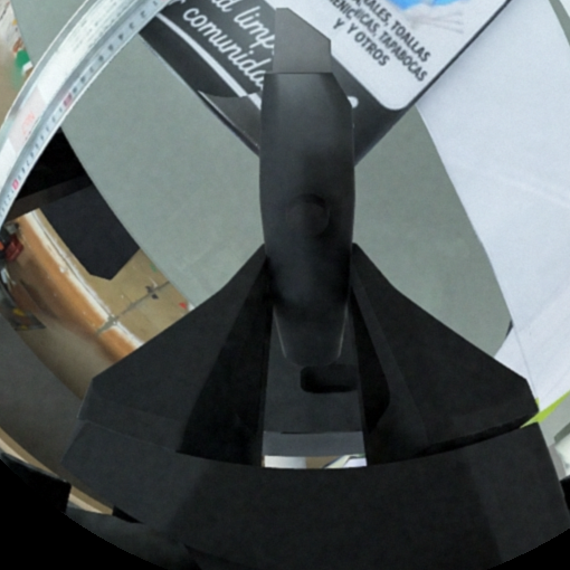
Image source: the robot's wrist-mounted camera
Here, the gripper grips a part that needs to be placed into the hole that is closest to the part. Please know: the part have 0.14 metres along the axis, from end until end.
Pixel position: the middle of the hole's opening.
(330, 378)

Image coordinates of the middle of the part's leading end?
(312, 357)

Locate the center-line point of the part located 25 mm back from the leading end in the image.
(311, 328)

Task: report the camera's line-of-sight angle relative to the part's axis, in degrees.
30

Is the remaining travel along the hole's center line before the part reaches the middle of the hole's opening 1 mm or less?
No

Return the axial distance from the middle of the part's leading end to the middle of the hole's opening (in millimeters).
16.0

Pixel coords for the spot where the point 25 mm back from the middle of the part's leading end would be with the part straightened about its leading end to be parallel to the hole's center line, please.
(311, 318)

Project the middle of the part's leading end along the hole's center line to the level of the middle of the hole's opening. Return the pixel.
(312, 378)

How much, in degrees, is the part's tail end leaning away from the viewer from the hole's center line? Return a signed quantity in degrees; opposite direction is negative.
-14

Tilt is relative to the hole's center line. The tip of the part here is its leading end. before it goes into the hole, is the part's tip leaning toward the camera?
no

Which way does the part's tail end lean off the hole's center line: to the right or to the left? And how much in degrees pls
0 deg

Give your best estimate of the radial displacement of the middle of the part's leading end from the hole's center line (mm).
8.6

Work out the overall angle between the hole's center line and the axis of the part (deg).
14
